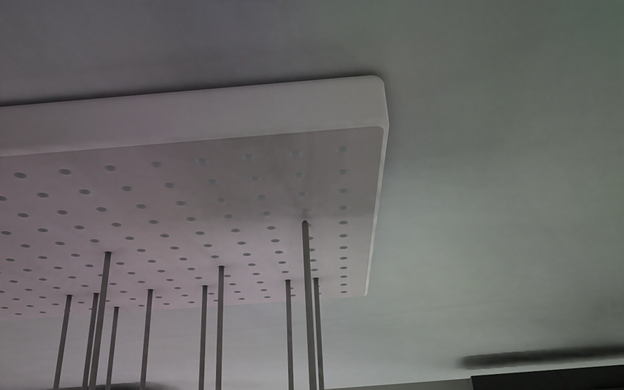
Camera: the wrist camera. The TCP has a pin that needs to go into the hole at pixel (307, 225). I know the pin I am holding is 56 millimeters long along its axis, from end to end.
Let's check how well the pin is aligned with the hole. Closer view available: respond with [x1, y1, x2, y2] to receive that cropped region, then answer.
[210, 170, 380, 340]
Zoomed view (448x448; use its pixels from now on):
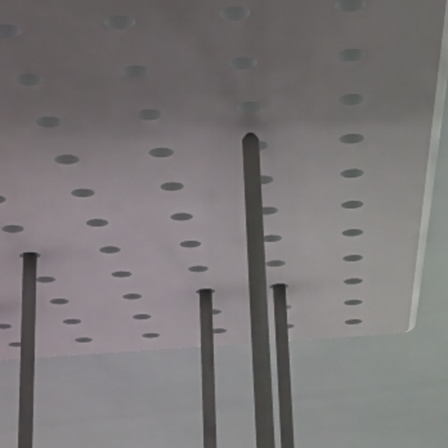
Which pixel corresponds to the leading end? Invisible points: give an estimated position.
(250, 134)
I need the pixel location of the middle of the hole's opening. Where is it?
(256, 145)
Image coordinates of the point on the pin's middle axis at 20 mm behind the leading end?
(259, 328)
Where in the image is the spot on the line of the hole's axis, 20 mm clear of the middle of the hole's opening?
(265, 334)
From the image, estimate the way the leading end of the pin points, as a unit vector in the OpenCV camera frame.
[-0.05, -0.89, 0.45]
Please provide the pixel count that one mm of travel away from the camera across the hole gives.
3.8
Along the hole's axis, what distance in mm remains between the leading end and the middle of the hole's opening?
1 mm
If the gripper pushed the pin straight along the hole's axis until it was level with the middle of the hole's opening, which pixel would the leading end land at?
(249, 126)
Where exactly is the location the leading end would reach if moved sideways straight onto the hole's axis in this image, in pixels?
(256, 153)
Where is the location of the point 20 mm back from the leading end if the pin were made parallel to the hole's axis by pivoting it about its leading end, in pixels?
(259, 329)
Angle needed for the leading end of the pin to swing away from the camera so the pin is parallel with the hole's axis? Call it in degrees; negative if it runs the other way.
-1
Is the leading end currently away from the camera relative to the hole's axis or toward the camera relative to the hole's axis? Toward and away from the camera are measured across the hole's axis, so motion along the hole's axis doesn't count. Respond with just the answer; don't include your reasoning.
Toward
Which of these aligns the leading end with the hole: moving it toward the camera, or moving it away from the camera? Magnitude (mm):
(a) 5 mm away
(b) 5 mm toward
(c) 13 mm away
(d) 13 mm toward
a
